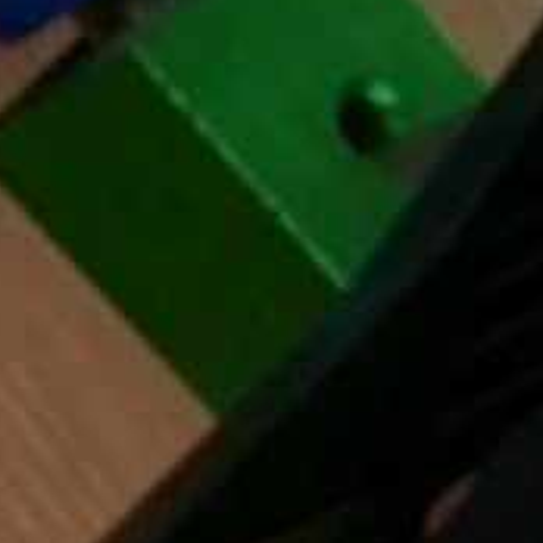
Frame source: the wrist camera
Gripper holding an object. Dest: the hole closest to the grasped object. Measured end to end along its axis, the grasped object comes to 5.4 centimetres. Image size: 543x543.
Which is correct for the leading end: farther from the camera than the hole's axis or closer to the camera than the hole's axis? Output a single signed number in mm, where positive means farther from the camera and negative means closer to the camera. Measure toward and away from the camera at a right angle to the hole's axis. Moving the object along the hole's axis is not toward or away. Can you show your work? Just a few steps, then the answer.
Leading end at (386, 173), hole at (369, 119)
Gap along the axis ≈ 8.1 mm
Pushed straight in, it lands at (328, 199)
Its miss has a component of 70.0 px closer to the camera
Scale that way ≈ 8.75 px/mm
Offset = 70.0 / 8.75 = 8.0 mm
Answer: -8.0
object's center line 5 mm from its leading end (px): (422, 156)
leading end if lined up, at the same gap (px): (426, 92)
